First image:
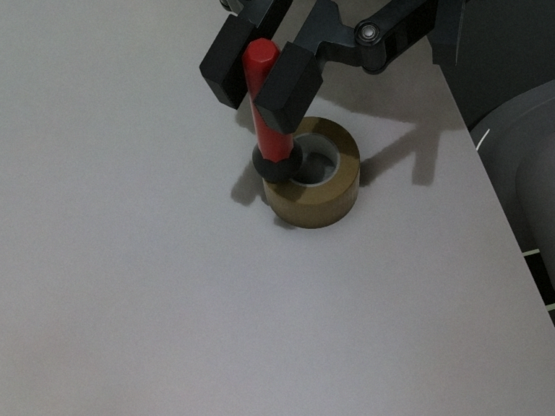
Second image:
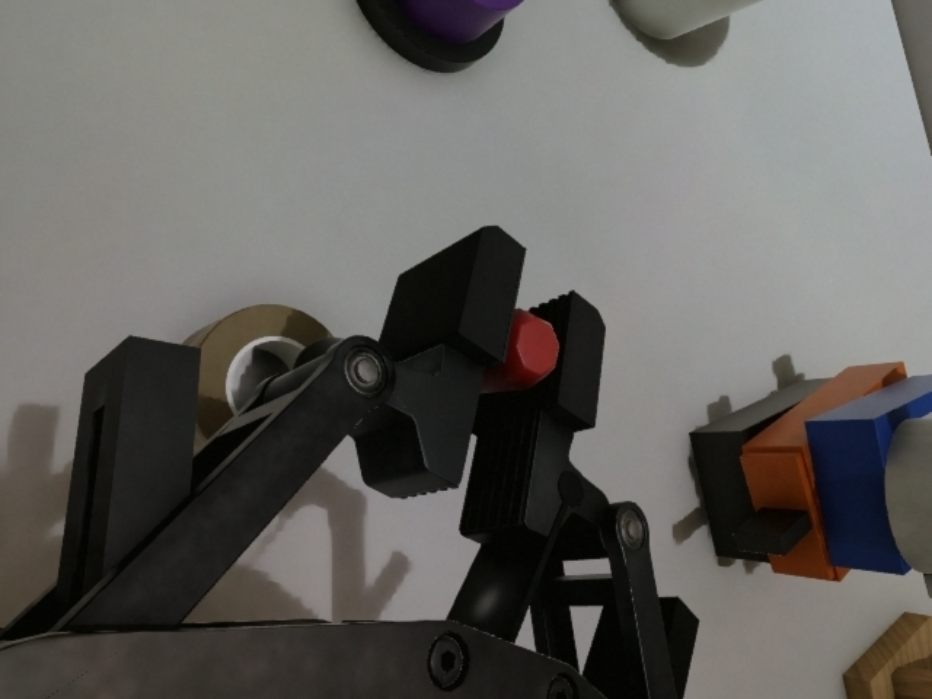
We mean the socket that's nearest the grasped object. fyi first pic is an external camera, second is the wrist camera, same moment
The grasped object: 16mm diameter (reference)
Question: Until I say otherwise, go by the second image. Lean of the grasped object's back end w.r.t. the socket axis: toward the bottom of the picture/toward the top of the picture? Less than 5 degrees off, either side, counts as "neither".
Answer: neither
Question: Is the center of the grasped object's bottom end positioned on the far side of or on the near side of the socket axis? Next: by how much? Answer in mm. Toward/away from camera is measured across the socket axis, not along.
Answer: Far side, 10.1 mm
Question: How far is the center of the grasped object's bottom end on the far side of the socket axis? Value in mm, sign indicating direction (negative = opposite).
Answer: +10.1
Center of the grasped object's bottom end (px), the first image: (277, 159)
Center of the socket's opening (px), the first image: (309, 159)
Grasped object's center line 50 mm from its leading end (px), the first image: (264, 72)
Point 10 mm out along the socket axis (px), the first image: (308, 144)
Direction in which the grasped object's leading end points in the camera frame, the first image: [0.07, 0.41, 0.91]
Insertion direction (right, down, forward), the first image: [0.07, 0.40, 0.91]
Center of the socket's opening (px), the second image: (277, 386)
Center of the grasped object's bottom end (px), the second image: (329, 379)
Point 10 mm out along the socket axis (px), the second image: (298, 382)
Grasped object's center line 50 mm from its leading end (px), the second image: (489, 353)
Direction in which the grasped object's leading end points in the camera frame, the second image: [-0.60, 0.11, 0.79]
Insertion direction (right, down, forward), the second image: [-0.60, 0.12, 0.79]
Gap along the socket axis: 1.6 mm
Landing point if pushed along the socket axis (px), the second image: (325, 380)
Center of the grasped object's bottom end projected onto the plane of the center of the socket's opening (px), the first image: (278, 161)
